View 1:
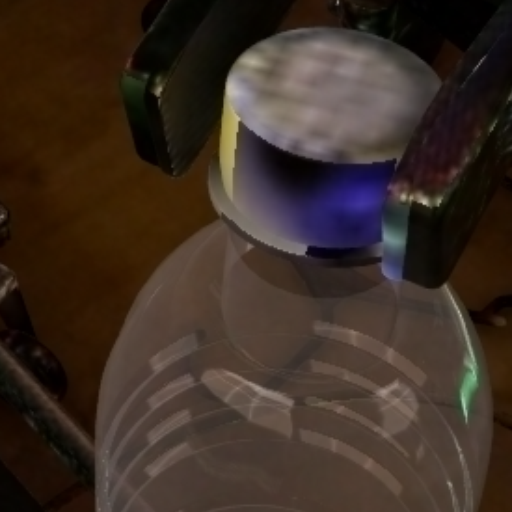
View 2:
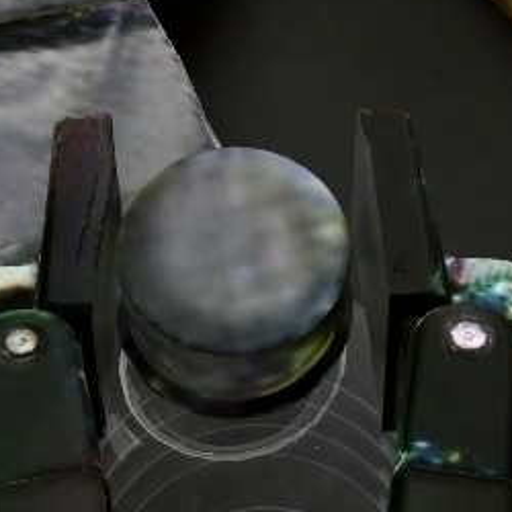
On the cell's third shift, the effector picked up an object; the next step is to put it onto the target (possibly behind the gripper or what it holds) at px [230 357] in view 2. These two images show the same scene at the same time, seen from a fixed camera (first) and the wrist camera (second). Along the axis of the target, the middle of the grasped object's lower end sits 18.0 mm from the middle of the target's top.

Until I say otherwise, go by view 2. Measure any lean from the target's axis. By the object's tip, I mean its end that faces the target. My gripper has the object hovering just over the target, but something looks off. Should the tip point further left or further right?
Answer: Further right.

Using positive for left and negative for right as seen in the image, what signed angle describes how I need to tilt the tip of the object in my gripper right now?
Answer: -3°

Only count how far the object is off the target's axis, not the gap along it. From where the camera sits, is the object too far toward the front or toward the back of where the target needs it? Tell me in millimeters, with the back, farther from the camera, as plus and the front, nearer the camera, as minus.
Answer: -3.7 mm

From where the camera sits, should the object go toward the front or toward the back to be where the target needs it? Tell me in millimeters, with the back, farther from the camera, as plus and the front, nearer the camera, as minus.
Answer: +3.7 mm

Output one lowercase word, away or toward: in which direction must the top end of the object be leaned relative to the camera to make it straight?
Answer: away

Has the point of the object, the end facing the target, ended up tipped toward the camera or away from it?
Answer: Away from it

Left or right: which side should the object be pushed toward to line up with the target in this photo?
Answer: left

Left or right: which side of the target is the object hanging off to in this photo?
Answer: right
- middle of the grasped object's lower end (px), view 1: (323, 192)
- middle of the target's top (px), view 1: (309, 293)
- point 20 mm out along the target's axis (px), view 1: (323, 205)
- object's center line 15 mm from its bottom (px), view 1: (337, 106)
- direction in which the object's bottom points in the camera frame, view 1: [-0.08, 0.74, 0.67]
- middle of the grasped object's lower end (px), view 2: (233, 307)
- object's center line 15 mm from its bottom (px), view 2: (232, 256)
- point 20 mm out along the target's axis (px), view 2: (220, 277)
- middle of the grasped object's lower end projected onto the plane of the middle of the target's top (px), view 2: (242, 378)
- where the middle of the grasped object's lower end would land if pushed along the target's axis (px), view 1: (311, 272)
